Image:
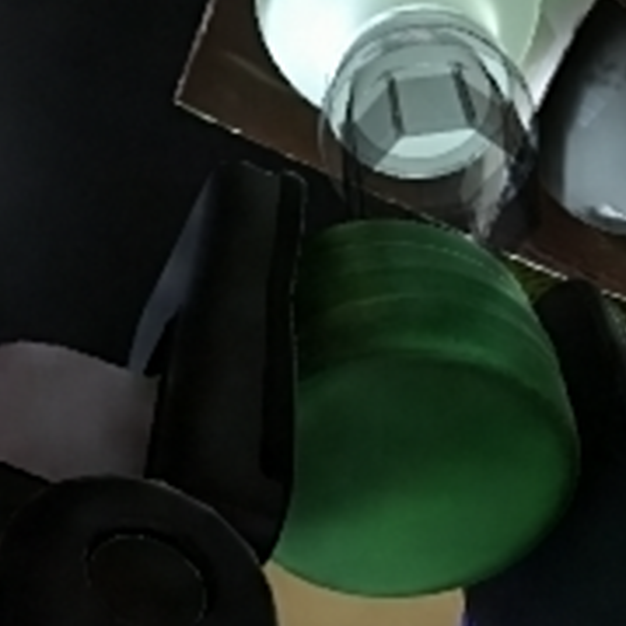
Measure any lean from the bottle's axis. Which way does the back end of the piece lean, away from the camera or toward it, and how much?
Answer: Toward the camera, 4 degrees.
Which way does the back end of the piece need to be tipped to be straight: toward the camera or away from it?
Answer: The back end needs to be tipped away from the camera.
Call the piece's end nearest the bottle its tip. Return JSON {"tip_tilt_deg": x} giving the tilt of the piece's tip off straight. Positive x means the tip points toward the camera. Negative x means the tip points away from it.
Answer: {"tip_tilt_deg": -4}
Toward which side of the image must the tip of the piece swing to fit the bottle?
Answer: Right
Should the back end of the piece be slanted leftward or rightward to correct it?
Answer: It should be slanted leftward.
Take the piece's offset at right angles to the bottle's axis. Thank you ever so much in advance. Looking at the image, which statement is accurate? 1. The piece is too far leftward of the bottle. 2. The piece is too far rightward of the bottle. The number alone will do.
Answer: 1
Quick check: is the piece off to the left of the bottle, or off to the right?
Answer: It's off to the left.
